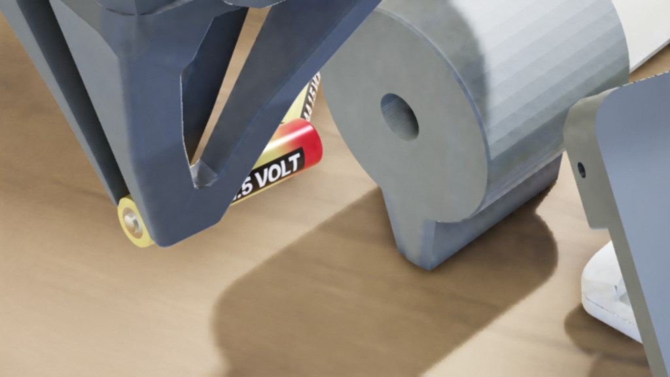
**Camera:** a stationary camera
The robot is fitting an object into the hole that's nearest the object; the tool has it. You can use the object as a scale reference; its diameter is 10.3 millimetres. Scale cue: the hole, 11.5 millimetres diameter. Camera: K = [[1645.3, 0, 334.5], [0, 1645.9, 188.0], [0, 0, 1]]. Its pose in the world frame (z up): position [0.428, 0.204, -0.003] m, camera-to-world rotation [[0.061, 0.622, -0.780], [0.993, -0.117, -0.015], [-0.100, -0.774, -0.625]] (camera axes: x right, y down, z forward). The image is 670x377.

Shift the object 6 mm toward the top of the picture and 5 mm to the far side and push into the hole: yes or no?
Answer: No. That move goes the wrong way. Tilt the object's rear end 6° toward the bottom of the picture and 5° to the far side, pivoting on its leading end. Shift the object 6 mm toward the bottom of the picture and 5 mm to the far side. Then guide it straight in.

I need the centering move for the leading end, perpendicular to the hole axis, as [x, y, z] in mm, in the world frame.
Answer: [0.4, 0.3, -8.2]

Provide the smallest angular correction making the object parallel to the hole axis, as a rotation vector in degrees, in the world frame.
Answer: [6, 5, 0]

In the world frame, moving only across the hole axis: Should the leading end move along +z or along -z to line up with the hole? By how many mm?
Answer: 8 mm -z

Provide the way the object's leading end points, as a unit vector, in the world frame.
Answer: [-0.62, 0.77, -0.13]

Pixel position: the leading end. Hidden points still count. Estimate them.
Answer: (307, 140)

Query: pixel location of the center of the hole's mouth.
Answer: (399, 117)

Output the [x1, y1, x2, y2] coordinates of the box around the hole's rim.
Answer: [380, 93, 418, 141]

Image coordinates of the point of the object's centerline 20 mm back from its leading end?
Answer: (230, 177)

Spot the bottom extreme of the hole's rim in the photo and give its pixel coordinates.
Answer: (414, 140)

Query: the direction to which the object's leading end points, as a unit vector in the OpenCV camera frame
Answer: [0.74, -0.37, 0.56]

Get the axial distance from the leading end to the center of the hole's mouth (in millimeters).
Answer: 25
